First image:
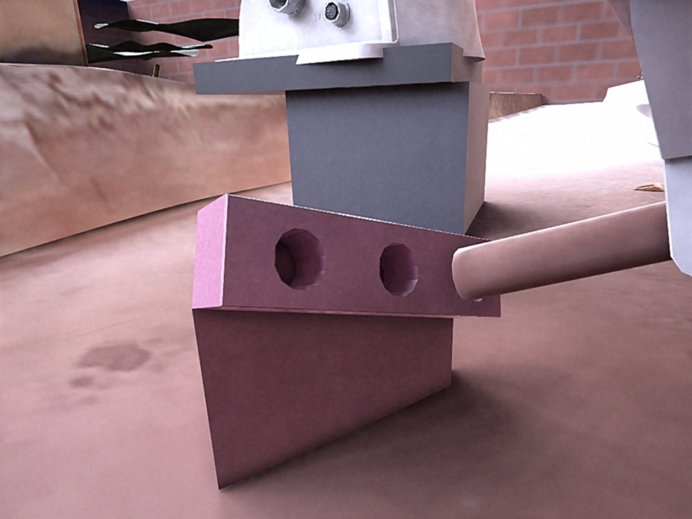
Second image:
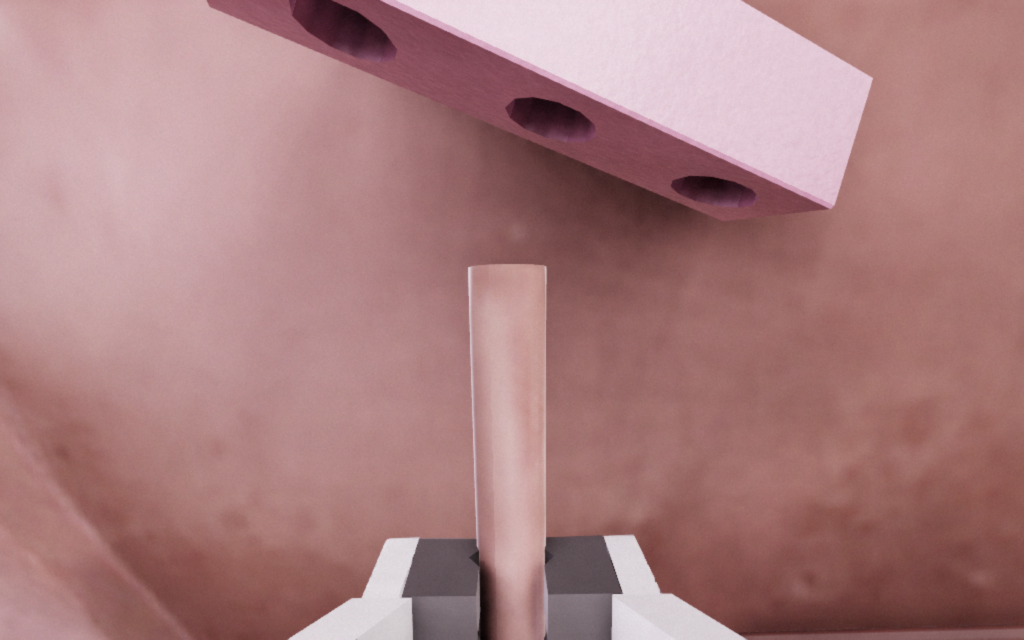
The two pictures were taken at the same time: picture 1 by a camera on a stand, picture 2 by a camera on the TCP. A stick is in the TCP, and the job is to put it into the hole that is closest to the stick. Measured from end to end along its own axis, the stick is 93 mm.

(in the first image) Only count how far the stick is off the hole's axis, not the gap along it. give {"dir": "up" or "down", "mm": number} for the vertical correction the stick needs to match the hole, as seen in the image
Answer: {"dir": "up", "mm": 3.3}
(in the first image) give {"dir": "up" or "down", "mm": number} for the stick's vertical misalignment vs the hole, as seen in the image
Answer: {"dir": "down", "mm": 3.3}
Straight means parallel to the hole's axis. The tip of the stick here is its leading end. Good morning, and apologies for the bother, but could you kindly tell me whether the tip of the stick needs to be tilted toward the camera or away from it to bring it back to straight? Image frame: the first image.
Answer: Away
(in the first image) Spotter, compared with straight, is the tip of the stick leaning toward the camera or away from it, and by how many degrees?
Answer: Toward the camera, 17°
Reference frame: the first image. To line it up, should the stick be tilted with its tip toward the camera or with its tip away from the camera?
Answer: Tilt it 17° with its tip away from the camera.
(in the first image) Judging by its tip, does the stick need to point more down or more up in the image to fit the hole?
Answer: up
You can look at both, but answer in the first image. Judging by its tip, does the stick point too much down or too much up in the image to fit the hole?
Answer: down
